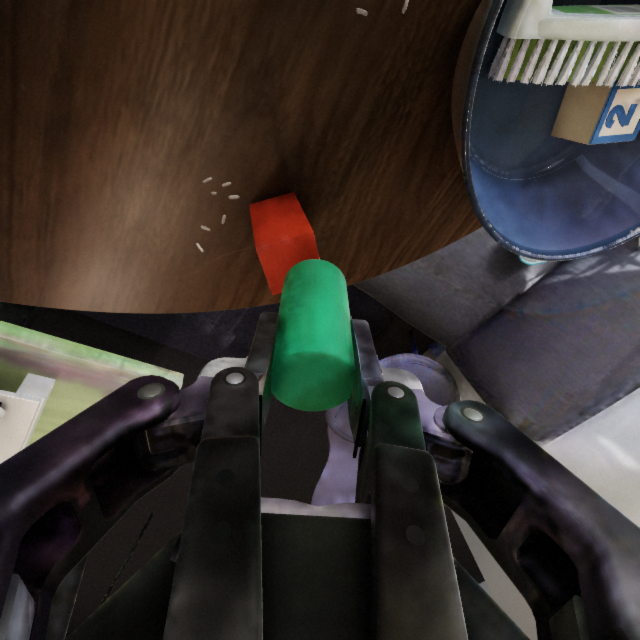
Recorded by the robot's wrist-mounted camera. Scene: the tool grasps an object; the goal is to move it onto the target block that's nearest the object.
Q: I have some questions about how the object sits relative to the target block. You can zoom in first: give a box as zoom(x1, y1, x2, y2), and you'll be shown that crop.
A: zoom(190, 190, 400, 400)
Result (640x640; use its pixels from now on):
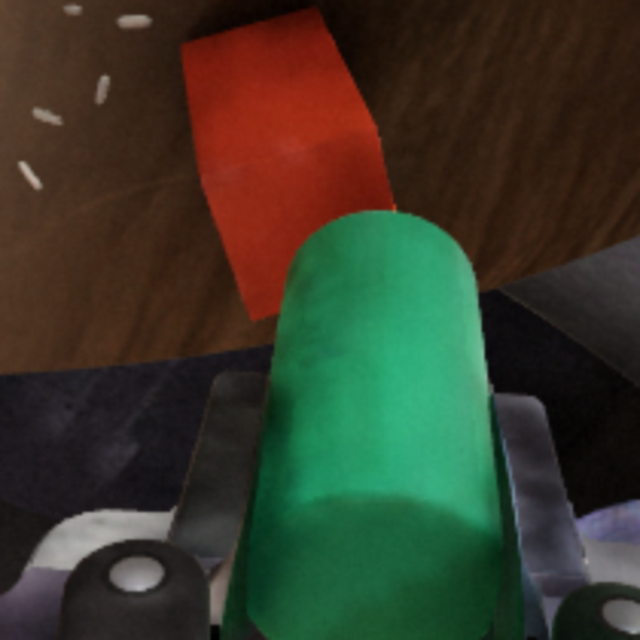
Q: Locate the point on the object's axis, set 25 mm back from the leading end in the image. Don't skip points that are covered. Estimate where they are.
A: x=378, y=390
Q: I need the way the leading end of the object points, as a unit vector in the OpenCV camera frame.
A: [0.00, -0.60, 0.80]
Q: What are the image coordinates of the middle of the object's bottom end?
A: x=380, y=293
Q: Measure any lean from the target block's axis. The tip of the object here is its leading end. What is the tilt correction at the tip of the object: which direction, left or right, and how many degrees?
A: Left, 11.5°
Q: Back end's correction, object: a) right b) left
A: a
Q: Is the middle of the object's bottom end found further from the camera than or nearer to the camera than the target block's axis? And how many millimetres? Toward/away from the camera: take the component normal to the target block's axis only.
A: Further, 4.0 mm
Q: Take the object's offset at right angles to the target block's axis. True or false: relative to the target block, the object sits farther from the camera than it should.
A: True
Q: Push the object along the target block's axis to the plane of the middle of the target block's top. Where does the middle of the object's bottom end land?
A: x=358, y=235
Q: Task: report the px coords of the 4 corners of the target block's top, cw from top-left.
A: x=196, y=174, x=376, y=123, x=411, y=277, x=250, y=324
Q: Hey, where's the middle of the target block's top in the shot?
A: x=310, y=228
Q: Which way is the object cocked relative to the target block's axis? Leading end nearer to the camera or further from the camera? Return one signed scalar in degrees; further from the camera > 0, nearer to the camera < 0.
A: 4.1
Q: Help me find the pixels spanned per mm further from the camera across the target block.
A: 5.4
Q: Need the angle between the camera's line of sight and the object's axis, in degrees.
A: 30.9°
